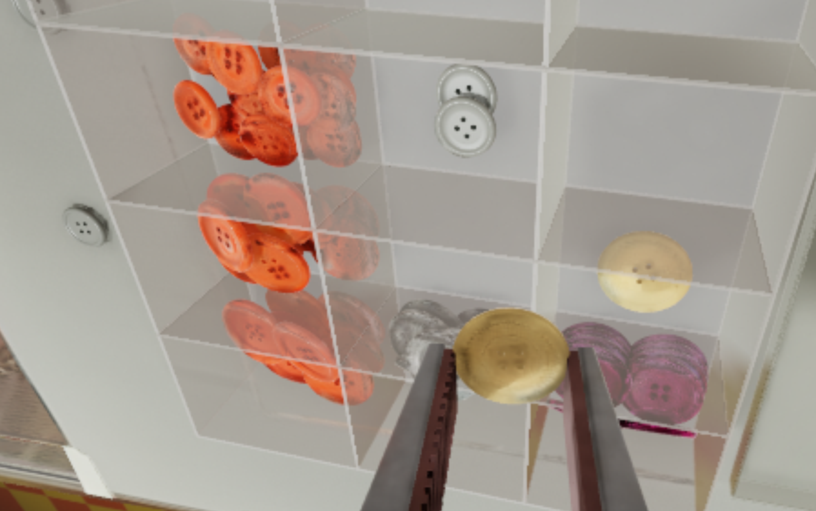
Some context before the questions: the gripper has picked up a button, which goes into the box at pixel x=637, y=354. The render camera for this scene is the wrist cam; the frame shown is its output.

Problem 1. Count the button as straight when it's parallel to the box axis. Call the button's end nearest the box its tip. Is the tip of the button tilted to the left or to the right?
The tip is tilted to the left.
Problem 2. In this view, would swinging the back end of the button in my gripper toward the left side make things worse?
No
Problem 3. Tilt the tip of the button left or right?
Right
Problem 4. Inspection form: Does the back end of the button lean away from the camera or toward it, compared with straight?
The back end leans 4° toward the camera.
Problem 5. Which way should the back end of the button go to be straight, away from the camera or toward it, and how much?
Away from the camera, 4 degrees.
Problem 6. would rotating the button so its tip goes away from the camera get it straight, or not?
no
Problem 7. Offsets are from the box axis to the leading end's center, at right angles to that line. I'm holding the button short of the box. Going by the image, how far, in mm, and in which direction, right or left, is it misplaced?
31.7 mm, left
